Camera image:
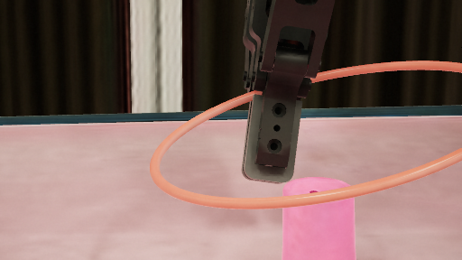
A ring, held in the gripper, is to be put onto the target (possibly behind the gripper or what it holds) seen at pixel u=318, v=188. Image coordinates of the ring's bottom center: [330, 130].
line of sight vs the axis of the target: 70°
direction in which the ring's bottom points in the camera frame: [0.23, 0.93, 0.30]

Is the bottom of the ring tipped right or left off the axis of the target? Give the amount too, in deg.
right, 13°

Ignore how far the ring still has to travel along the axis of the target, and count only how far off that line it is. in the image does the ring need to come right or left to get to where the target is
left

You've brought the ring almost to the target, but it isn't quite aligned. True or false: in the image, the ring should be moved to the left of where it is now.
True
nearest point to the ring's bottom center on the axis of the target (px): [320, 137]
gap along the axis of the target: 2.1 cm
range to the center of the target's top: 40.3 cm
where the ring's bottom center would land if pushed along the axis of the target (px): [328, 180]

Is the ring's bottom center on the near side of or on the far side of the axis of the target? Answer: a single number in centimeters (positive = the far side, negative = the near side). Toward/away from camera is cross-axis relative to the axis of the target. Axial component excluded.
1.0

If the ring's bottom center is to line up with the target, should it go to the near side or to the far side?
near side

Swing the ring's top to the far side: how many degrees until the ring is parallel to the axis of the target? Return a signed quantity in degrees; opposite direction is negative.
3

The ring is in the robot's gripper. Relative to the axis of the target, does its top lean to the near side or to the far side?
near side
